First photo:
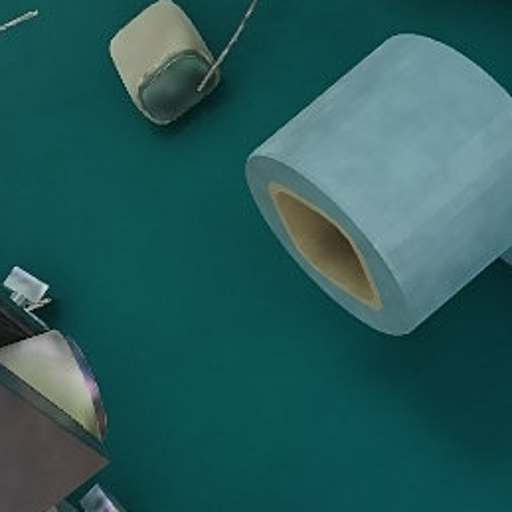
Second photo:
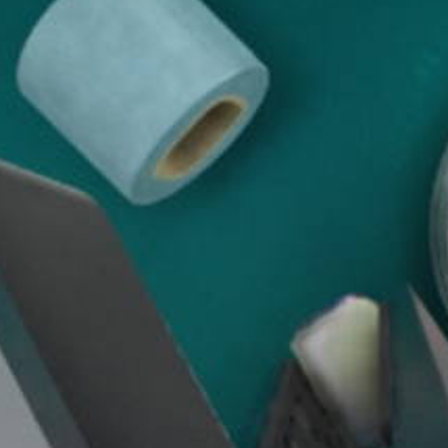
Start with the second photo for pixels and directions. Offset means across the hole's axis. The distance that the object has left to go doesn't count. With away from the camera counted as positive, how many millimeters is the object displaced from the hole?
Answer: -2.2 mm

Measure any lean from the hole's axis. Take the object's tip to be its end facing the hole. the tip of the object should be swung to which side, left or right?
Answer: left

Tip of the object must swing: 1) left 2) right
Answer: 1

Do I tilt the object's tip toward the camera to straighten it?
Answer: Yes.

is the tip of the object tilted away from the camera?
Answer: yes

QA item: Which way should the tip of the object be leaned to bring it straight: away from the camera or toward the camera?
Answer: The tip should be leaned 14.4° toward the camera.

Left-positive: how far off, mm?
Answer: 5.9 mm
